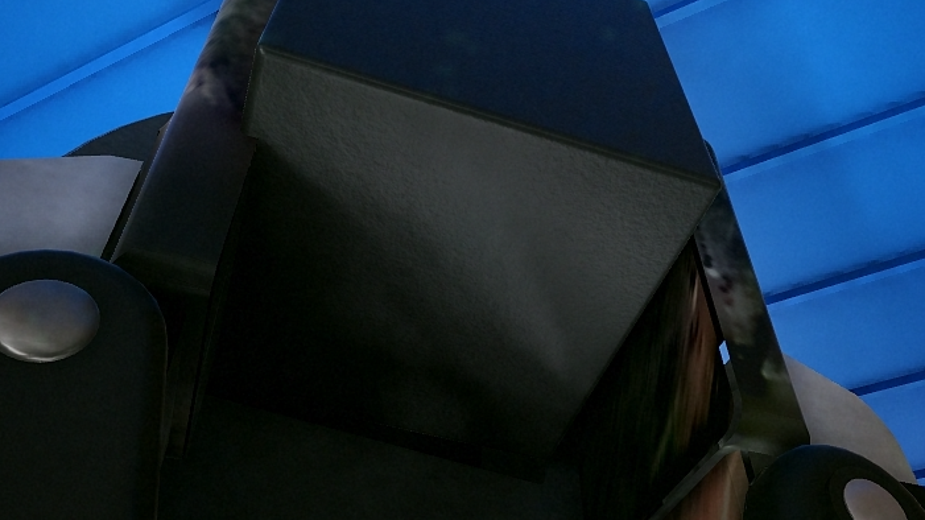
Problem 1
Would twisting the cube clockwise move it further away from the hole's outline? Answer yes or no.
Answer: No
